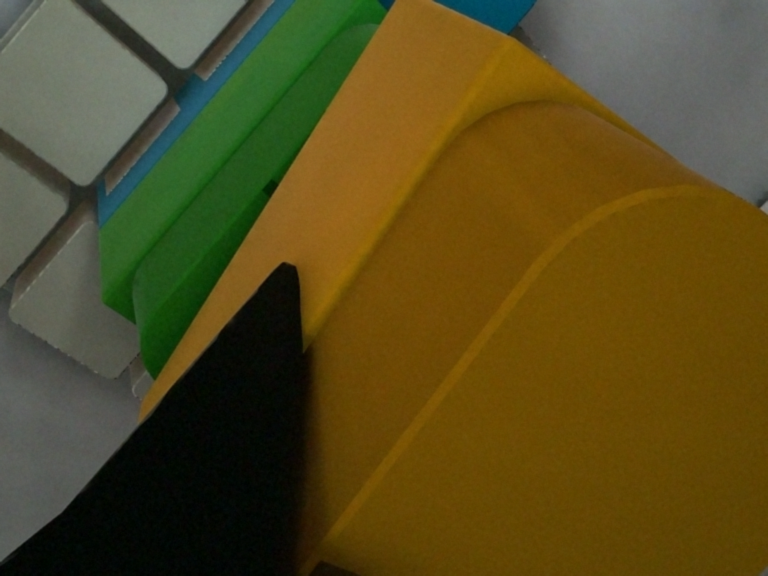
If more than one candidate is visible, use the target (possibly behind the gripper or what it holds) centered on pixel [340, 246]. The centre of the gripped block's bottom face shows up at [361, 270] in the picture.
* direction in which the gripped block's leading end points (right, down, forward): [-0.17, -0.42, 0.89]
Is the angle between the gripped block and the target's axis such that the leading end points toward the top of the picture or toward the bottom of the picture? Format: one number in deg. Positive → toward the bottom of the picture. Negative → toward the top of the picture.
-4
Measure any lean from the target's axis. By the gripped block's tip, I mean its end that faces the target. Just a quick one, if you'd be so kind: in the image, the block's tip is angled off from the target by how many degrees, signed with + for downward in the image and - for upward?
-4°
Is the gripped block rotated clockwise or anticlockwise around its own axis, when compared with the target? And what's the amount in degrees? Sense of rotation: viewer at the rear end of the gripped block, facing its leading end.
11° anticlockwise
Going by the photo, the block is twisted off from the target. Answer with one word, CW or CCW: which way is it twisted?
CCW
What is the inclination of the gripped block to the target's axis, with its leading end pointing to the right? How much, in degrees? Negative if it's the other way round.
10
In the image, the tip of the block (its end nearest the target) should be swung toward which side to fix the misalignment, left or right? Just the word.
left
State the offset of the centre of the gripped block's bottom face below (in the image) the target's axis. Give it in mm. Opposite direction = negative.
1
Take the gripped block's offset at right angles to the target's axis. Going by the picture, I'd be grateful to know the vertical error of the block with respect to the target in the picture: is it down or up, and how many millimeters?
Down, 1 mm
